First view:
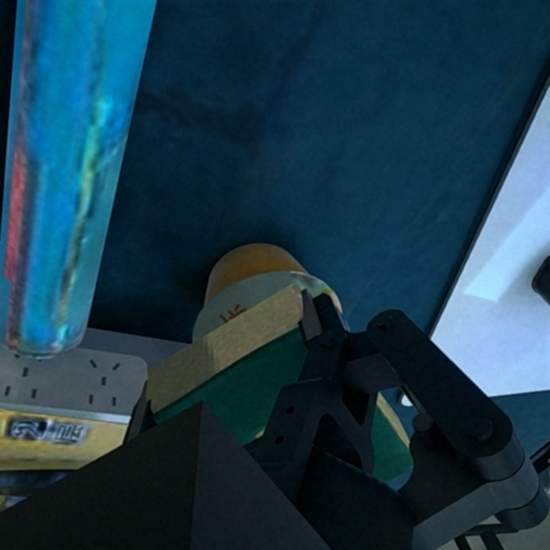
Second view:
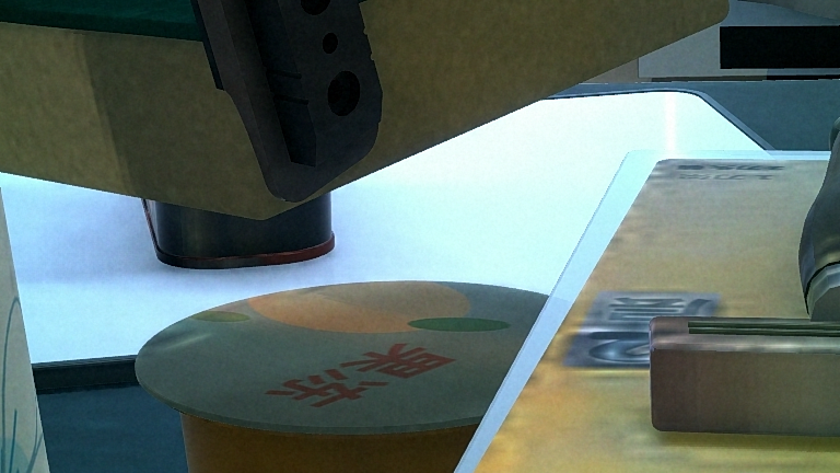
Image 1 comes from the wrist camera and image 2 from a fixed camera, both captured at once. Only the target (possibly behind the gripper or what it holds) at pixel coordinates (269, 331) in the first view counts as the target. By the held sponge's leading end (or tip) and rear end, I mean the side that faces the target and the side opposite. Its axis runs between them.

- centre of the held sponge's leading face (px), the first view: (287, 395)
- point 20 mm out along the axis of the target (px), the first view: (277, 359)
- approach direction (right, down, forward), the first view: [-0.22, -0.62, 0.75]
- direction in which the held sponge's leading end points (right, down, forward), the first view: [-0.20, -0.54, 0.82]
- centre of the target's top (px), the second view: (378, 348)
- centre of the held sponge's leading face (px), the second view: (355, 95)
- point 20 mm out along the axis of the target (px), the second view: (373, 233)
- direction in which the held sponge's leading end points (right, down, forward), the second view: [0.13, 0.94, 0.31]
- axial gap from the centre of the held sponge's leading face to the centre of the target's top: 43.9 mm
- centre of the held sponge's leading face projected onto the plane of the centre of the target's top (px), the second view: (366, 350)
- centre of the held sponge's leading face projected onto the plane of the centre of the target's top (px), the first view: (268, 329)
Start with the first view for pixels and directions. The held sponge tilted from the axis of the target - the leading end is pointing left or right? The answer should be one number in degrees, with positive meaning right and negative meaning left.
0.2
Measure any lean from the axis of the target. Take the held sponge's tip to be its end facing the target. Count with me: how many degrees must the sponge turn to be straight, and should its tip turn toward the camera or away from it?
5.8 degrees, toward the camera.
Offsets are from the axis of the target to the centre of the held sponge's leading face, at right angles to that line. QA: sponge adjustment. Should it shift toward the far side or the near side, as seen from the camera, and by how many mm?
Far side, 2.3 mm
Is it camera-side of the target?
Yes.
